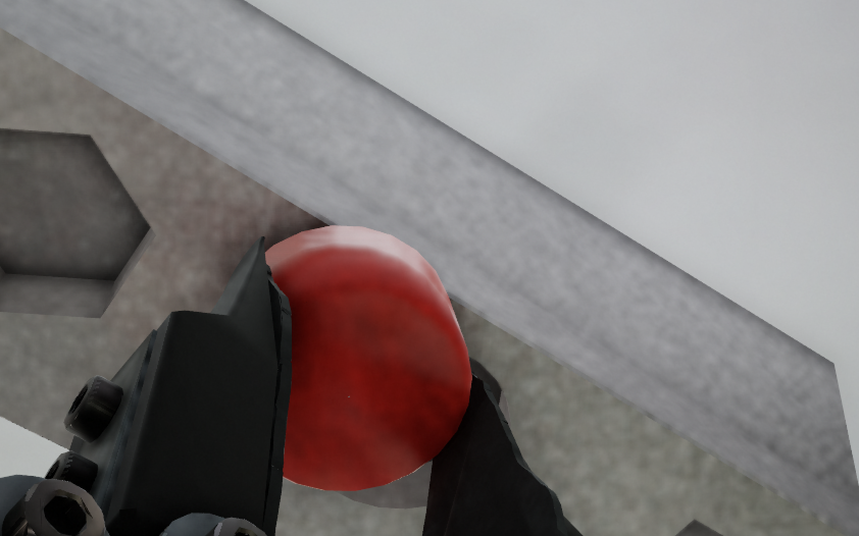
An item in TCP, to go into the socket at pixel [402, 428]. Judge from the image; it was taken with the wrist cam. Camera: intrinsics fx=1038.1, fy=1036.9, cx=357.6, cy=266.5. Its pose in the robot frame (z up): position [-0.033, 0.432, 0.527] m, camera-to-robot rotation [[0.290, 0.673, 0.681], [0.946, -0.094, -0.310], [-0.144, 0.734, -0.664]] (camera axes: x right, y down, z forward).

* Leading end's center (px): (339, 330)
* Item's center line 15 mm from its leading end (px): (347, 386)
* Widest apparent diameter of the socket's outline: 218 px
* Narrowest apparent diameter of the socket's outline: 170 px
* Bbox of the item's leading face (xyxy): [225, 225, 452, 425]
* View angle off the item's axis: 28.1°
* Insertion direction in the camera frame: [0.00, -0.51, 0.86]
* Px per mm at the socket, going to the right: 6.5
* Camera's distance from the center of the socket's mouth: 16.1 cm
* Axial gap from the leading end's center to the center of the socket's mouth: 6 mm
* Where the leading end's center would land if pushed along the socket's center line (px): (340, 305)
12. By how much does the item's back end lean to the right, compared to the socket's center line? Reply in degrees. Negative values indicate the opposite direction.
+4.8
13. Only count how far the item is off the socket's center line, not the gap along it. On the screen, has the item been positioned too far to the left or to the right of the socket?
It has been positioned too far to the left.
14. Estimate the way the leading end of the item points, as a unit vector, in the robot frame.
[0.32, -0.32, -0.89]
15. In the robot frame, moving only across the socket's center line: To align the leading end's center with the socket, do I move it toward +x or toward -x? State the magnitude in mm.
+x, 23 mm
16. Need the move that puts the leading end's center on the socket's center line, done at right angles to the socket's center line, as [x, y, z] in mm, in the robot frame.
[23.3, 3.4, 5.3]
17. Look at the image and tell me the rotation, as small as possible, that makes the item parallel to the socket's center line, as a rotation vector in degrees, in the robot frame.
[6, 5, 1]
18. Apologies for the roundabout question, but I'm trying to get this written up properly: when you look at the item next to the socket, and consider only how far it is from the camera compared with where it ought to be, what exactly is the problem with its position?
It's too close to the camera
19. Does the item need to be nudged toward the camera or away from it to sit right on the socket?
Away from it
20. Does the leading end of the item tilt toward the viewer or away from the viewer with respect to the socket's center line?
Away
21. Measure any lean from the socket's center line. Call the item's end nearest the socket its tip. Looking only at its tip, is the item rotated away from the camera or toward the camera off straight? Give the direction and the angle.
Away from the camera, 5.9°
